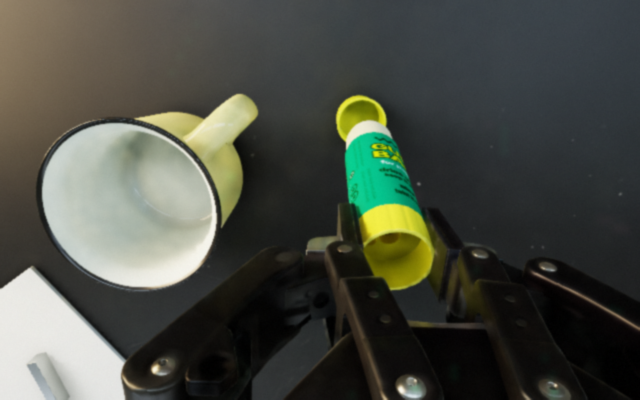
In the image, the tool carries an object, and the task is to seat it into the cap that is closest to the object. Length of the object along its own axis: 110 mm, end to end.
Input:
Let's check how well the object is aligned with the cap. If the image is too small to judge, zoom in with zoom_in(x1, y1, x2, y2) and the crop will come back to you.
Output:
zoom_in(280, 70, 470, 260)
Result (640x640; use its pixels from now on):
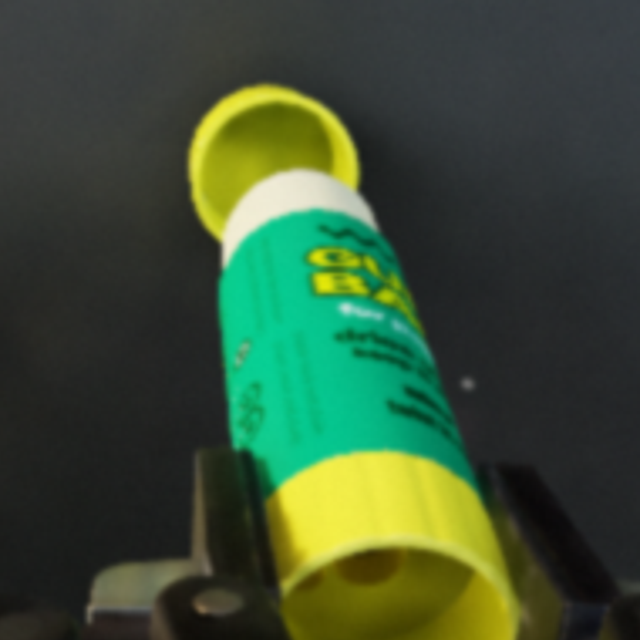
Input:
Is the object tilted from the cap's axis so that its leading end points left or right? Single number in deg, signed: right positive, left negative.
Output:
-0.7
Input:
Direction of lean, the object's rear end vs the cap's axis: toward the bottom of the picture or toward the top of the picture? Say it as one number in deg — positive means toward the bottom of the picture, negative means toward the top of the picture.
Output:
14.9
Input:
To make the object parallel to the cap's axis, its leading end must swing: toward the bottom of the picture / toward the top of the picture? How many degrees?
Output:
14.9 deg down
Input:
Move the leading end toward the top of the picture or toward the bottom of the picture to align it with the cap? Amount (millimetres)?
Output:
8.5 mm up
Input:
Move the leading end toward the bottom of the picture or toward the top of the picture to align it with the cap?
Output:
up
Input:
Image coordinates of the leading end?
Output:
[296, 234]
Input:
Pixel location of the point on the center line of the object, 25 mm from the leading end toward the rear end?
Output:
[310, 297]
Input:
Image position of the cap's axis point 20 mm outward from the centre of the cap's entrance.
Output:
[283, 192]
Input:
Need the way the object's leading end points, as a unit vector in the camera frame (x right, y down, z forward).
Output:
[0.01, -0.53, 0.85]
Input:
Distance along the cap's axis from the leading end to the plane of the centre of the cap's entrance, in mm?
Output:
Unclear when looking along the axis: probably 0 to 22 mm. A look from the side would settle it.
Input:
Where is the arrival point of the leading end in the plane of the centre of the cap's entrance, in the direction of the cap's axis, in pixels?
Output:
[291, 224]
